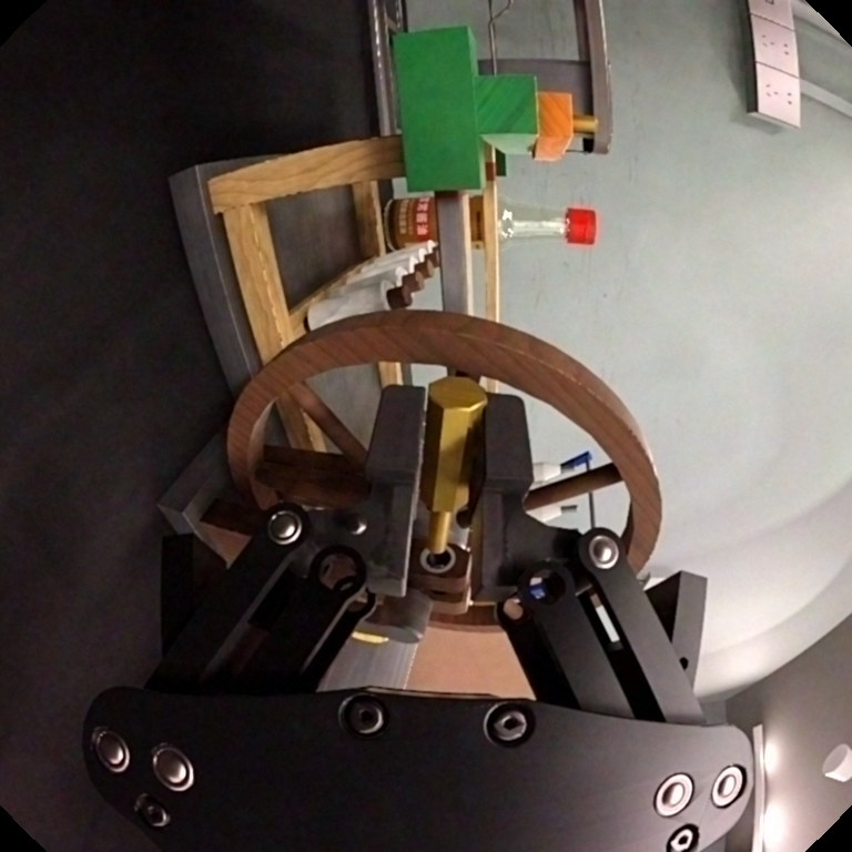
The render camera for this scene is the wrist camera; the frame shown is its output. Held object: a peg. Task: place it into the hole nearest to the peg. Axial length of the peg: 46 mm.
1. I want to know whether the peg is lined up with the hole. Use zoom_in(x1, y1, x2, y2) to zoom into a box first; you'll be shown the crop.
zoom_in(370, 470, 500, 600)
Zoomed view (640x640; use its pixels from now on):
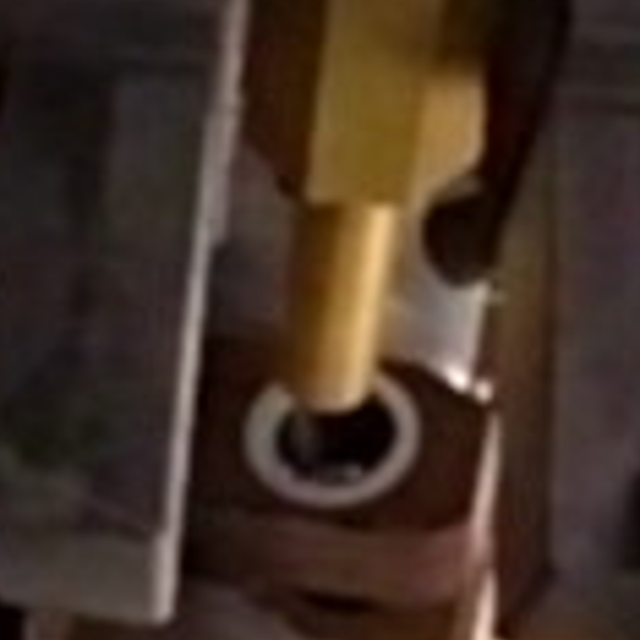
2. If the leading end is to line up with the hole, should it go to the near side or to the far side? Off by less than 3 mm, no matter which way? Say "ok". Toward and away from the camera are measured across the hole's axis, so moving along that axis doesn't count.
ok
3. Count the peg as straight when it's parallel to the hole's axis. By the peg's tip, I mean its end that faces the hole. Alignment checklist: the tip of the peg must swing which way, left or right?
right
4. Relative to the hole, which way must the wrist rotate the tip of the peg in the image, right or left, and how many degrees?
Right, 9 degrees
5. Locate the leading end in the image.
(323, 378)
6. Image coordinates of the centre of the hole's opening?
(332, 434)
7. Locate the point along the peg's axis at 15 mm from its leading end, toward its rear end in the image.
(350, 192)
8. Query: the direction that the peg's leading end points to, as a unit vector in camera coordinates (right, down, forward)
[-0.06, 0.78, 0.62]
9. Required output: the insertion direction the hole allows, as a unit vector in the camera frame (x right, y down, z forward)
[0.11, 0.79, 0.60]
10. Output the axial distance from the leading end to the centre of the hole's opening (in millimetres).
5
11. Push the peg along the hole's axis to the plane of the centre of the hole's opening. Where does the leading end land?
(331, 434)
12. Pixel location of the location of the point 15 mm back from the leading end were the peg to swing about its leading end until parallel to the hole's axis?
(293, 187)
